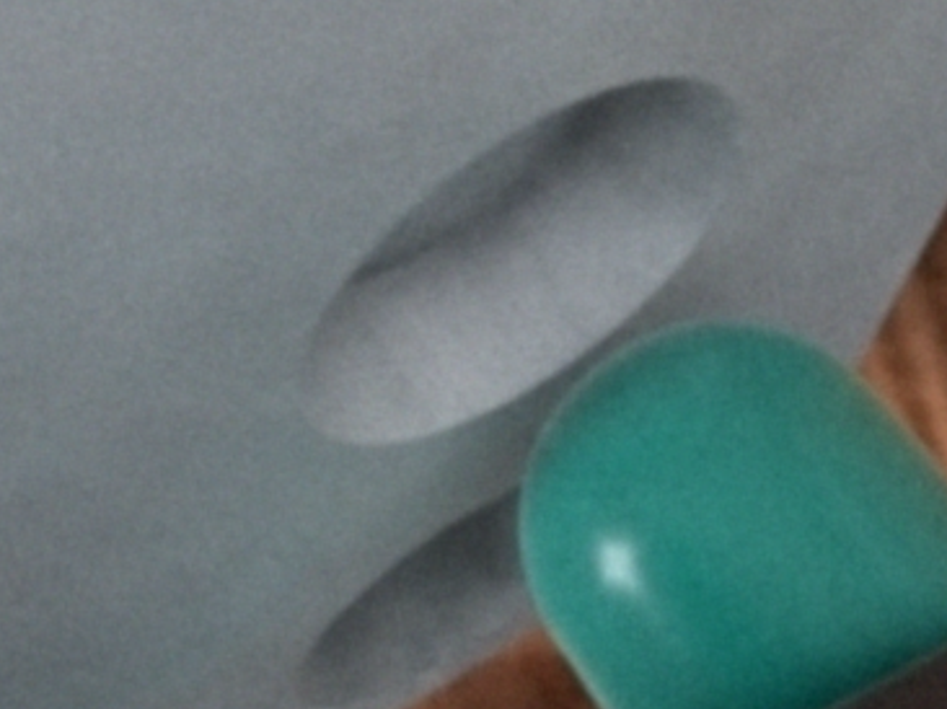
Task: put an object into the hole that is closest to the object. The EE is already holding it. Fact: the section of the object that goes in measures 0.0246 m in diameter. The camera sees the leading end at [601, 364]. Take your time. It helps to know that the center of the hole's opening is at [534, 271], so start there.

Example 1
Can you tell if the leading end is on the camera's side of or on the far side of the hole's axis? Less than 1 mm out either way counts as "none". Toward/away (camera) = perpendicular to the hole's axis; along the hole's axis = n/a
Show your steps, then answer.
Leading end at [601, 364], hole at [534, 271]
Gap along the axis ≈ 3.0 mm
Pushed straight in, it lands at [573, 328]
Its miss has a component of 68.1 px away from the camera
Scale that way ≈ 6.69 px/mm
Offset = 68.1 / 6.69 = 10.2 mm
So: Far side
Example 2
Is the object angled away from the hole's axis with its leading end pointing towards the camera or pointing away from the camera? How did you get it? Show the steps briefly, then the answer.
If it were straight, the object would be seen about 70° from end-on
It's seen about 85° from end-on
Its rear end leans 85 - 70 = 15° away from the camera, so its leading end points towards the camera
So: Towards
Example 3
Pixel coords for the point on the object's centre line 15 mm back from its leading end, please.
[752, 558]
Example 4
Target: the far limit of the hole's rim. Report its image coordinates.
[592, 346]
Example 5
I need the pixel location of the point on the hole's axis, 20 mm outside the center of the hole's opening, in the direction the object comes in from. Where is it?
[750, 548]
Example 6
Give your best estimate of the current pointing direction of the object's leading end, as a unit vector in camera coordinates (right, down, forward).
[-0.62, -0.79, 0.01]
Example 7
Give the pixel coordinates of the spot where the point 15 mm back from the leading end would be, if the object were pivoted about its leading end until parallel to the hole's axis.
[749, 554]
